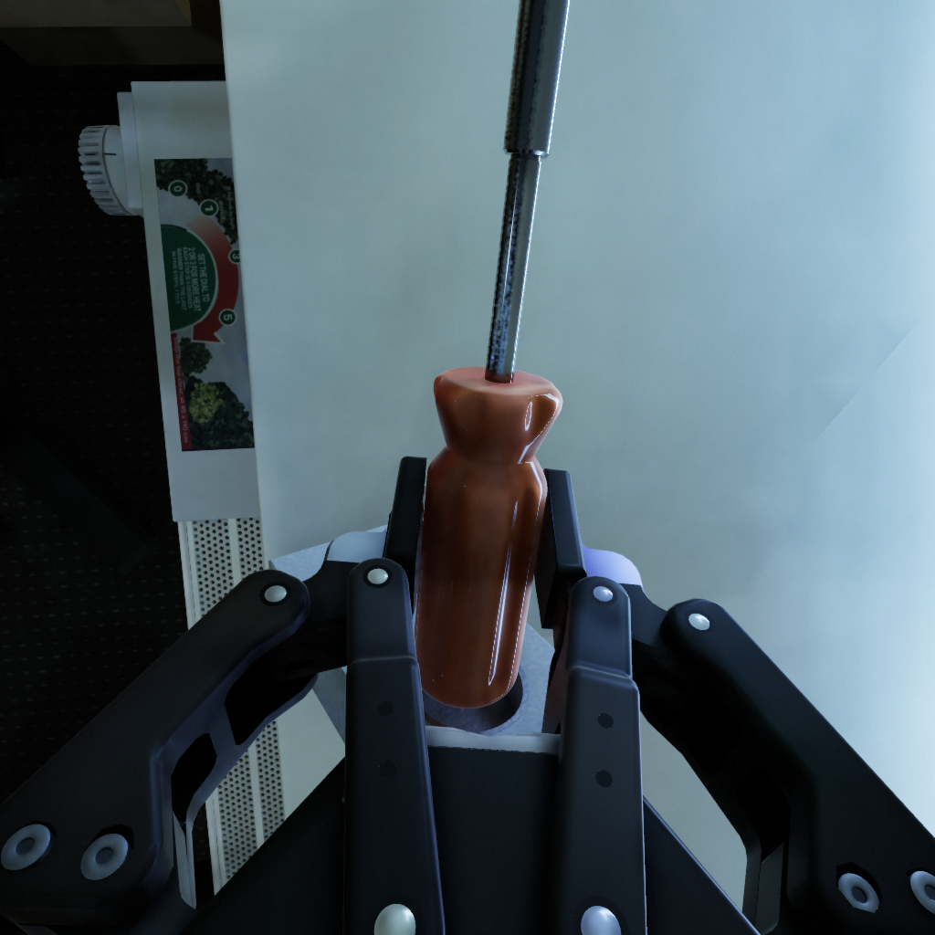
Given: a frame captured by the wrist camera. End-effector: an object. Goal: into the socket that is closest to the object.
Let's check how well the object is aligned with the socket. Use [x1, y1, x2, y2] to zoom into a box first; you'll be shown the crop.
[240, 330, 740, 830]
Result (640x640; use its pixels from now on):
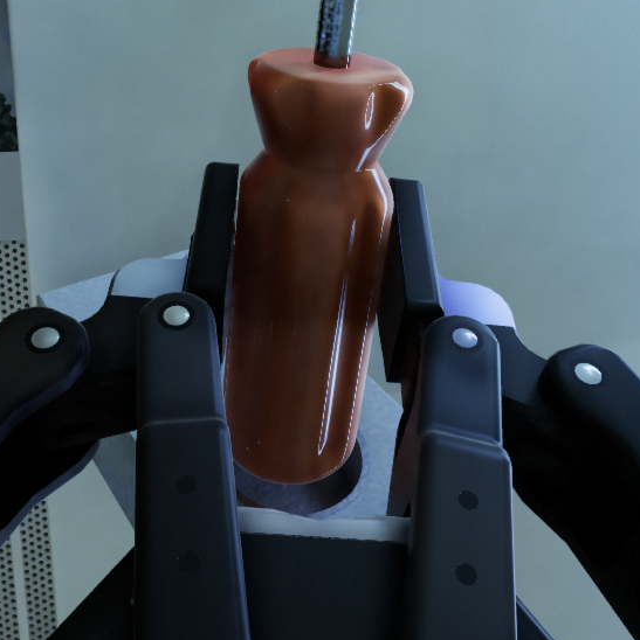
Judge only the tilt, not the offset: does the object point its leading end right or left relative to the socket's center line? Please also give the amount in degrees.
2 degrees right
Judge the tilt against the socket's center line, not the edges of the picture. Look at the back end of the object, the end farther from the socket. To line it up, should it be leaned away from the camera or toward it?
Toward it
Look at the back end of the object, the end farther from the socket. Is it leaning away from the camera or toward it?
Away
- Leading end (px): (285, 442)
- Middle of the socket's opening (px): (292, 451)
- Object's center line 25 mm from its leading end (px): (296, 350)
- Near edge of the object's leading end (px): (277, 489)
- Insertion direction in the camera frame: [-0.11, 0.87, 0.49]
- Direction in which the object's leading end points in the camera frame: [-0.10, 0.92, 0.38]
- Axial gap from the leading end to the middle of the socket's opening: 3 mm
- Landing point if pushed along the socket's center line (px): (284, 450)
